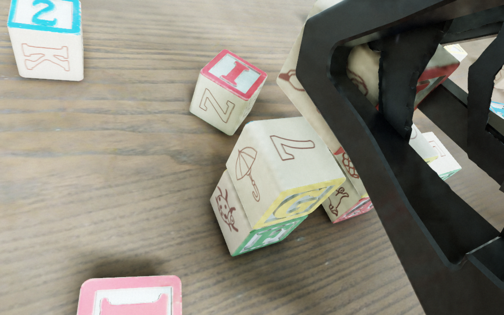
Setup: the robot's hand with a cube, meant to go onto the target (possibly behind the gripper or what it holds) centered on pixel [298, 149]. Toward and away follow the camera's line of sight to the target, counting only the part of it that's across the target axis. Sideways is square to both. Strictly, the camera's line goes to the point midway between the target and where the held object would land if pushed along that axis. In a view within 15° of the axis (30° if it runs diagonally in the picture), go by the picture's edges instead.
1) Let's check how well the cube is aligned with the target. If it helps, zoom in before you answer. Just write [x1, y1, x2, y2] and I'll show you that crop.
[170, 10, 430, 270]
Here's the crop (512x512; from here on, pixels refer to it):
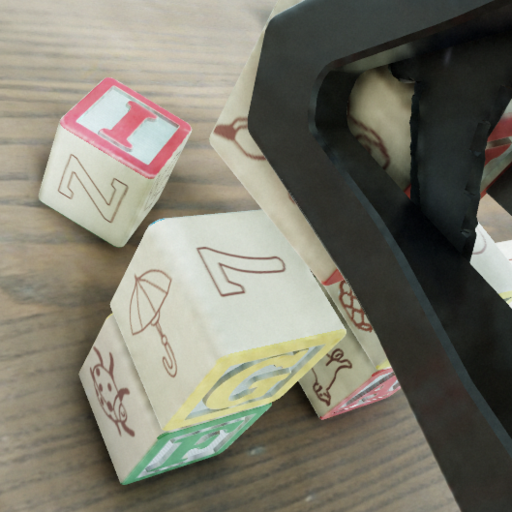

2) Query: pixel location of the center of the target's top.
(252, 274)

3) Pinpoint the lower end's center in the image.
(321, 197)

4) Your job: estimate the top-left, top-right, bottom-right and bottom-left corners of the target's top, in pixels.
(153, 217), (276, 206), (351, 330), (222, 359)

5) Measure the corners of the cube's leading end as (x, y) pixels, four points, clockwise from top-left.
(204, 145), (324, 125), (434, 246), (318, 291)

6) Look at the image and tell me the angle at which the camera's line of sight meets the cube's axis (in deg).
56.5

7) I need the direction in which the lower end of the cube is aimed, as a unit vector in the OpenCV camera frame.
[-0.33, 0.59, 0.74]

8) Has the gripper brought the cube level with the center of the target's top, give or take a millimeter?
no

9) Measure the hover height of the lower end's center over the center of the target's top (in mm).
21.1

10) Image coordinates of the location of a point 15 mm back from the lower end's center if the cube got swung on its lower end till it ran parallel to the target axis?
(375, 126)

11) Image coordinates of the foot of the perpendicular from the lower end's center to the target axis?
(310, 196)

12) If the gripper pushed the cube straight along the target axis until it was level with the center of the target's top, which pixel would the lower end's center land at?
(262, 274)

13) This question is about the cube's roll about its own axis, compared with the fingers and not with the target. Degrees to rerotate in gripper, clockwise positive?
+7.5°

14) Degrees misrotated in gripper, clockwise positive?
-7.5°

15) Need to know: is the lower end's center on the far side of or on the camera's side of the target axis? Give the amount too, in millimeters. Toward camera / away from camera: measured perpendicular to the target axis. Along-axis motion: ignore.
1.7 mm to the far side

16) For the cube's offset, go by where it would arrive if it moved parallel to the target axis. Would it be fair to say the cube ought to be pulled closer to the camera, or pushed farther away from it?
pulled

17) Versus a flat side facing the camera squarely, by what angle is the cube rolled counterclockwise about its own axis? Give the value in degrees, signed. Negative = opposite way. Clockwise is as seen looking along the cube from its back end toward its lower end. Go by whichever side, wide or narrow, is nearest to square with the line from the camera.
-24.9

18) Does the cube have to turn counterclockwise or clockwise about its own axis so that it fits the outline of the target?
clockwise

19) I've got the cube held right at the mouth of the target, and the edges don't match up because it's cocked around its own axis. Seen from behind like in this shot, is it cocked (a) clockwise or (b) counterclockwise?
b

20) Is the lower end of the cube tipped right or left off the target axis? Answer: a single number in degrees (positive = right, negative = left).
0.9

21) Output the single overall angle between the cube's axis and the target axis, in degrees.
1.1
